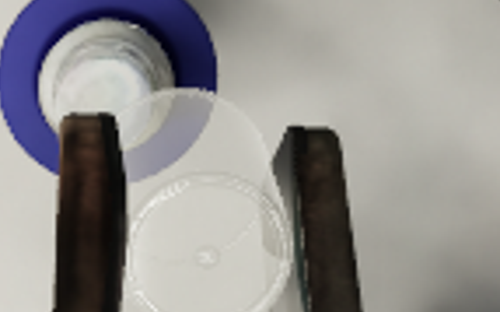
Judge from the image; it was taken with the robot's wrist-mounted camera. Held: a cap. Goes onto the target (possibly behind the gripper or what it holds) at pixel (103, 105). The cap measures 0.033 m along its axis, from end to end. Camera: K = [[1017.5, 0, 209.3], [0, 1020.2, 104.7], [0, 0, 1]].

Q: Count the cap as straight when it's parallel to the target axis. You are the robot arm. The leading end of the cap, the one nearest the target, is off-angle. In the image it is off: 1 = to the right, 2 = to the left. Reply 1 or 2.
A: 2
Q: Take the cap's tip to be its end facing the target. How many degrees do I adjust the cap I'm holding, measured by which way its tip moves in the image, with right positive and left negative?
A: 2°
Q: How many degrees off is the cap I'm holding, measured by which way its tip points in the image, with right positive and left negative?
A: -2°
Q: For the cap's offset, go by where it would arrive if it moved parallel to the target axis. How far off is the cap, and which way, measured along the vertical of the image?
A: 7.4 mm toward the bottom
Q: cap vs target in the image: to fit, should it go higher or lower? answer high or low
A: high
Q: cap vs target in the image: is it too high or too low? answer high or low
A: low
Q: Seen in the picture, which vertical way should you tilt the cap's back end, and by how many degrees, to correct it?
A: Up, 6°
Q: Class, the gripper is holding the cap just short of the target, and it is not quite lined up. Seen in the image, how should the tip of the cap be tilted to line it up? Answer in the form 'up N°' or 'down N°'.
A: down 6°
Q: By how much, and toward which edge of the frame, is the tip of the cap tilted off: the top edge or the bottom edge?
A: 6° toward the top edge
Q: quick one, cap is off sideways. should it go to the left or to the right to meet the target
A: to the left
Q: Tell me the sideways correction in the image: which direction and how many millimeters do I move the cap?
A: Left, 11.6 mm
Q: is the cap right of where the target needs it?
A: yes
